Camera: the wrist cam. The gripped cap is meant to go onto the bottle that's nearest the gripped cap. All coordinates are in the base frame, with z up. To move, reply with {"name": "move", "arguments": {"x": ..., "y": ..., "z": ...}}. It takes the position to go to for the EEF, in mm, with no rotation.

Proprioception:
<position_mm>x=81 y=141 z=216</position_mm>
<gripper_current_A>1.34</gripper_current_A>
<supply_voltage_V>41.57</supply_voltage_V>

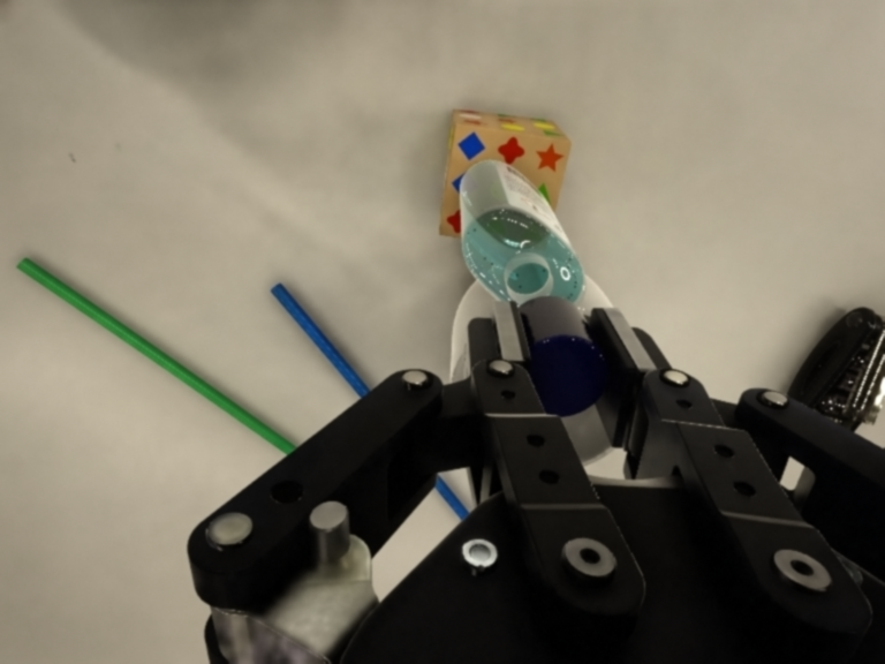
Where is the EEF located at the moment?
x=81 y=141 z=216
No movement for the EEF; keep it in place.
{"name": "move", "arguments": {"x": 81, "y": 141, "z": 216}}
